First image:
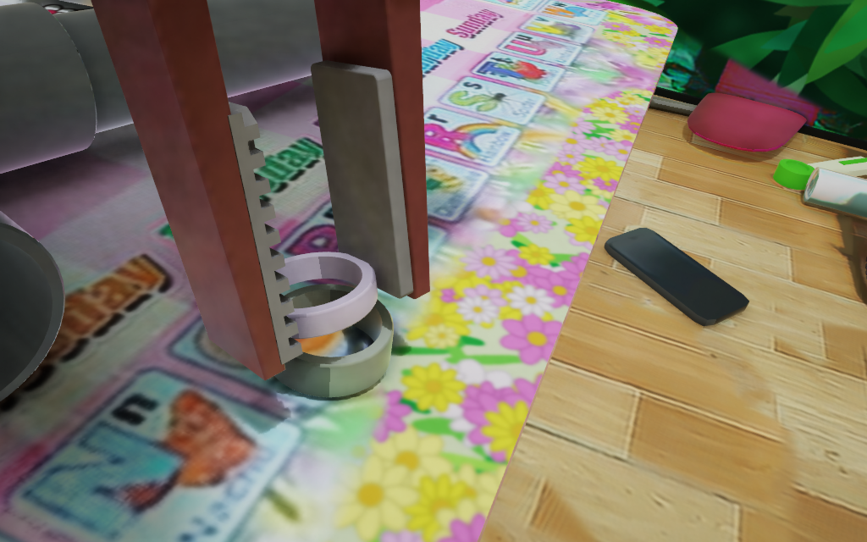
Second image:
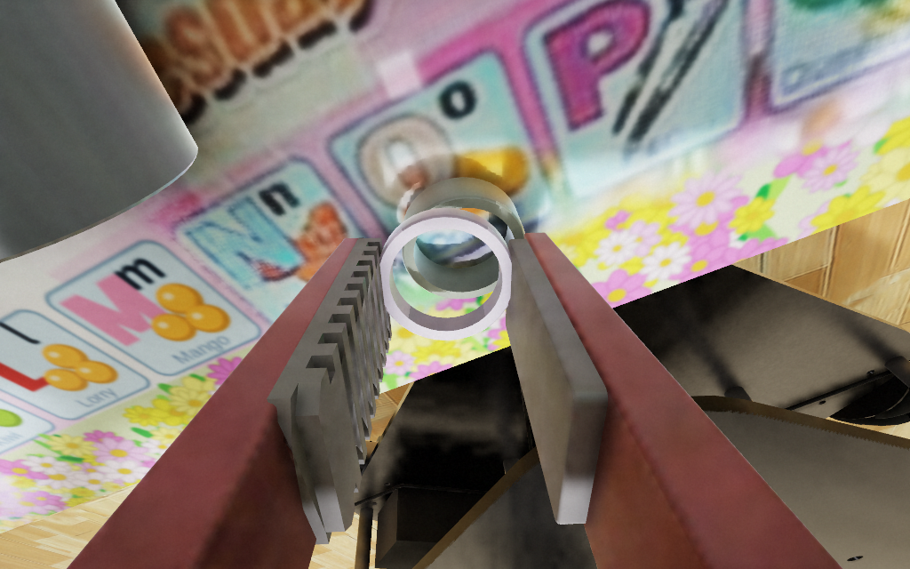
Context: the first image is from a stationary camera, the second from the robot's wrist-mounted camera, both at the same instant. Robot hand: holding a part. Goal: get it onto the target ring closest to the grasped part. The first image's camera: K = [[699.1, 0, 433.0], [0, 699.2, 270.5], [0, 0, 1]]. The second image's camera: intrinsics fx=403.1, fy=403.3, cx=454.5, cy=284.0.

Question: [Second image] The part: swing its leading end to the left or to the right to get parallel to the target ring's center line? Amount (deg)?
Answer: 2° left
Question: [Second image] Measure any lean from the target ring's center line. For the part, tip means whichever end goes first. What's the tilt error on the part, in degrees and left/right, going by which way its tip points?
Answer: 2° right
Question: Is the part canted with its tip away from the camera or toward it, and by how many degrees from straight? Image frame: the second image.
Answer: Tip away from the camera, 14°
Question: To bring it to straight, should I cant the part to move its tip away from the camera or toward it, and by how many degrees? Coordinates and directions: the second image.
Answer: Tip toward the camera, 14°
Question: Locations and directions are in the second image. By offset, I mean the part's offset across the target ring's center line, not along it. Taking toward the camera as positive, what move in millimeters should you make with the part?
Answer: -0.7 mm
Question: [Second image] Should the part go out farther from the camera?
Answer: Yes
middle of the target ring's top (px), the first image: (330, 321)
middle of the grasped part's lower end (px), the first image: (312, 303)
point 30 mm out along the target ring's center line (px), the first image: (337, 183)
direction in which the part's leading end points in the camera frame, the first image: [0.08, 0.88, 0.46]
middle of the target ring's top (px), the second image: (464, 253)
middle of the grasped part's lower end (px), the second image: (446, 271)
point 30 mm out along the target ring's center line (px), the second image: (486, 378)
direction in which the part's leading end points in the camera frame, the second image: [-0.02, -0.43, 0.90]
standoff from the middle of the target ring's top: 5.9 mm
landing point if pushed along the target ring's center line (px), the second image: (444, 253)
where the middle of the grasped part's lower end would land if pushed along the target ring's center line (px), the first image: (312, 328)
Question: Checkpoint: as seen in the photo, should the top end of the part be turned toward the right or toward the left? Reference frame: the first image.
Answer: right
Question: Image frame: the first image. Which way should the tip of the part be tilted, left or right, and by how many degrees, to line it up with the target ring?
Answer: Left, 11 degrees
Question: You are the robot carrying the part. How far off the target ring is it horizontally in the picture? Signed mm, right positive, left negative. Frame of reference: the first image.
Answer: -3.4 mm
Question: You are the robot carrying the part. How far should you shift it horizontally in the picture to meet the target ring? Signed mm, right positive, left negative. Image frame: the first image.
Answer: +3.4 mm
